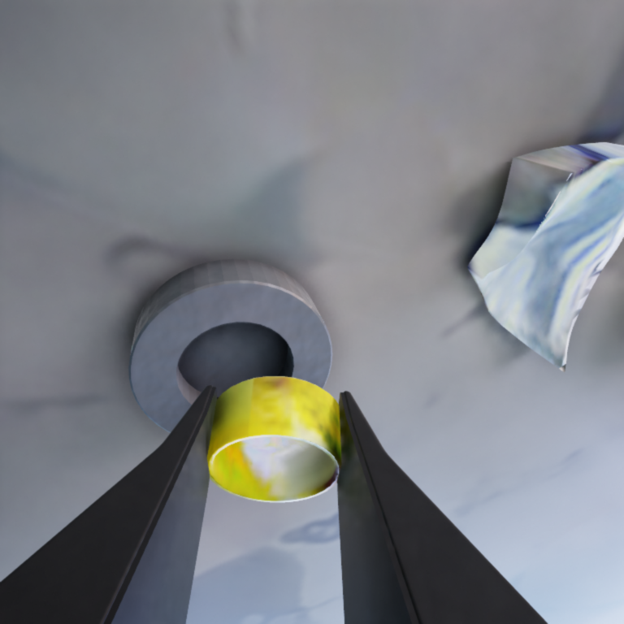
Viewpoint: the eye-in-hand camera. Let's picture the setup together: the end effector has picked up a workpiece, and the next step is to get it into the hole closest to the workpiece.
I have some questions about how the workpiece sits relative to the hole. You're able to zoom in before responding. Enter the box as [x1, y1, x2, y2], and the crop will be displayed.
[60, 250, 370, 560]
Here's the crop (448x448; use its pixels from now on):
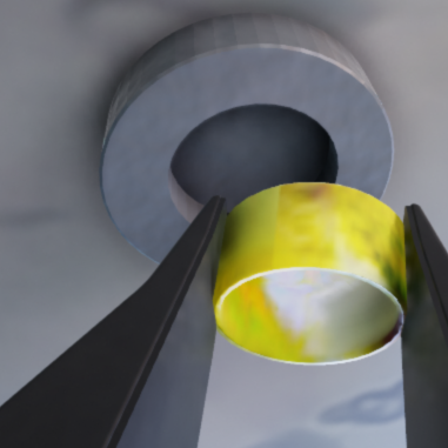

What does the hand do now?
Swing the workpiece's tail end 15.4 degrees right and 9.5 degrees toward the camera, pivoting on its leading end. Move the workpiece 10 mm left and 3 mm away from the camera. Then push it straight in.

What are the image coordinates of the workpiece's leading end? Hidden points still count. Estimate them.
(315, 239)

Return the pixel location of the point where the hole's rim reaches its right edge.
(337, 156)

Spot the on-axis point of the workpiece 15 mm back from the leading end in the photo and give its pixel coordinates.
(310, 306)

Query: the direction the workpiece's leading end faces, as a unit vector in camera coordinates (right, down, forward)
[0.00, -0.65, 0.76]

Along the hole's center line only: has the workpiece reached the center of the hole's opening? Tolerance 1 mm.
No

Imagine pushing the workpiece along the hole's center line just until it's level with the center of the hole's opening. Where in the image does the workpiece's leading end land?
(293, 157)

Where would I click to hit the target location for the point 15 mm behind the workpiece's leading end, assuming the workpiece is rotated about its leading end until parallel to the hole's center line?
(330, 295)
